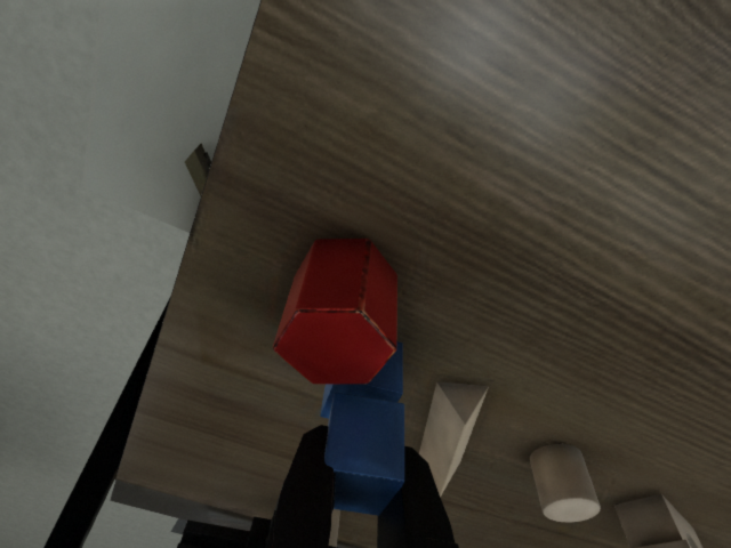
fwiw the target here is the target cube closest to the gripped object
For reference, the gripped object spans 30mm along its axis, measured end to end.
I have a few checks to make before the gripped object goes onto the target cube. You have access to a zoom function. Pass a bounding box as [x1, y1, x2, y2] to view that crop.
[270, 320, 480, 530]
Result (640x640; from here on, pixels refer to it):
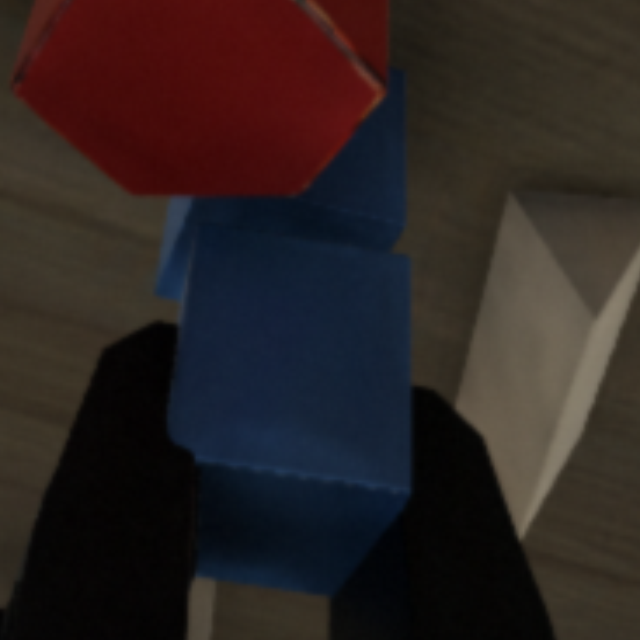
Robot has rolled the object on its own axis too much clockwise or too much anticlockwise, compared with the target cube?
anticlockwise
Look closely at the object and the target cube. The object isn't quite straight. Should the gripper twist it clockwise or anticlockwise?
clockwise
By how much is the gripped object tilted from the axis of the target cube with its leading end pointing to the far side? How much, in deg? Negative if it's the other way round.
+0.1
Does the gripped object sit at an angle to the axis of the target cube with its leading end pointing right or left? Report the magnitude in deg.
0.3 degrees right
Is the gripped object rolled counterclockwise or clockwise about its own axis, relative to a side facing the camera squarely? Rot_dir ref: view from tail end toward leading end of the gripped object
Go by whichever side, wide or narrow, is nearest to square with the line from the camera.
clockwise
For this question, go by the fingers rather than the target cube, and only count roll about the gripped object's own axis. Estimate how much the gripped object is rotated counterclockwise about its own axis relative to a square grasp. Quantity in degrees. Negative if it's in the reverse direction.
+7.4
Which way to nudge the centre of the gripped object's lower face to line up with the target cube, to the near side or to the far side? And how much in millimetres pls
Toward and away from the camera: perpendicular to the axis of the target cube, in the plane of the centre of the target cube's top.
9 mm to the far side
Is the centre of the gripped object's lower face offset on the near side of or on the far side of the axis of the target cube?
near side
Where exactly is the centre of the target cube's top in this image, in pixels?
(274, 262)
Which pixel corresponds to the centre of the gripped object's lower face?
(287, 299)
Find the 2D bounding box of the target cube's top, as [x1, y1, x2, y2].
[151, 176, 408, 339]
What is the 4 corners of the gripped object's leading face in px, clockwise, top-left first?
(197, 217), (413, 252), (366, 371), (172, 341)
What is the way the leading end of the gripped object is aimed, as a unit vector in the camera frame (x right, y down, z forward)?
[0.07, -0.62, 0.78]
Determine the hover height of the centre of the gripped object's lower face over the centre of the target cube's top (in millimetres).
11
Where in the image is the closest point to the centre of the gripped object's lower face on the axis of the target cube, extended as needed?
(268, 335)
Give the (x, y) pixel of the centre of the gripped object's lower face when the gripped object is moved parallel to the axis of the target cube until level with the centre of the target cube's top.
(292, 225)
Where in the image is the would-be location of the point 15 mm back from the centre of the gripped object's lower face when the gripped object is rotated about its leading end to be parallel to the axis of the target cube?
(278, 408)
